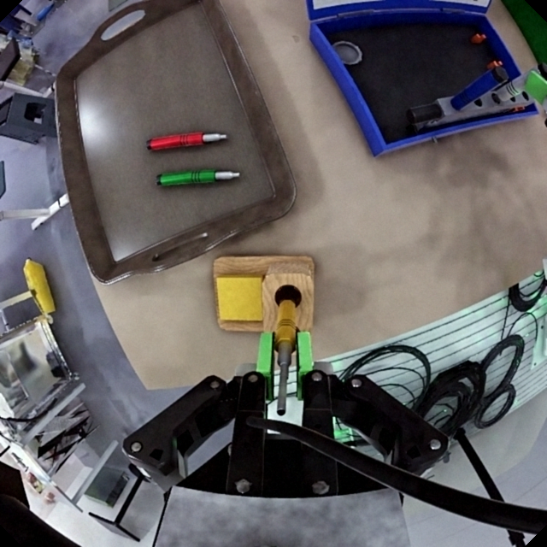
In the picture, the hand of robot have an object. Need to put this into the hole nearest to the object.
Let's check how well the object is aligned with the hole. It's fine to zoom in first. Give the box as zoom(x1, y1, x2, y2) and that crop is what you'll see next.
zoom(230, 250, 330, 350)
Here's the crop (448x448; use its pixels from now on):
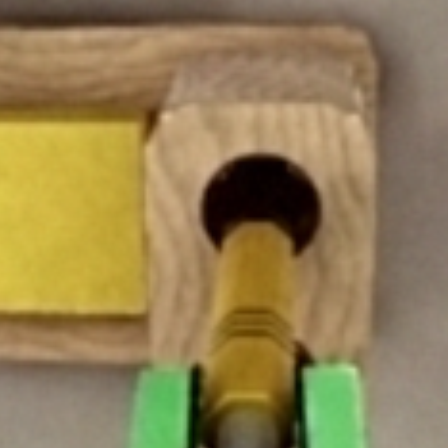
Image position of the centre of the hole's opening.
(260, 211)
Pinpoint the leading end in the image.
(258, 239)
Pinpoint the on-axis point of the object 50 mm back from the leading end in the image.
(252, 353)
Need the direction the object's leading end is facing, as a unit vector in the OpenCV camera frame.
[0.07, -0.24, 0.97]
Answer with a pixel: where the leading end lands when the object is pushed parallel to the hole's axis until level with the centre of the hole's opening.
(259, 228)
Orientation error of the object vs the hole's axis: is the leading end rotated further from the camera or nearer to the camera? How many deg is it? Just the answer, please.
Nearer, 1°
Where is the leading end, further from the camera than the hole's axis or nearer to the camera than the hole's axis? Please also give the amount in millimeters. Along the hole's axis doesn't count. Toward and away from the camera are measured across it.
Further, 3.7 mm
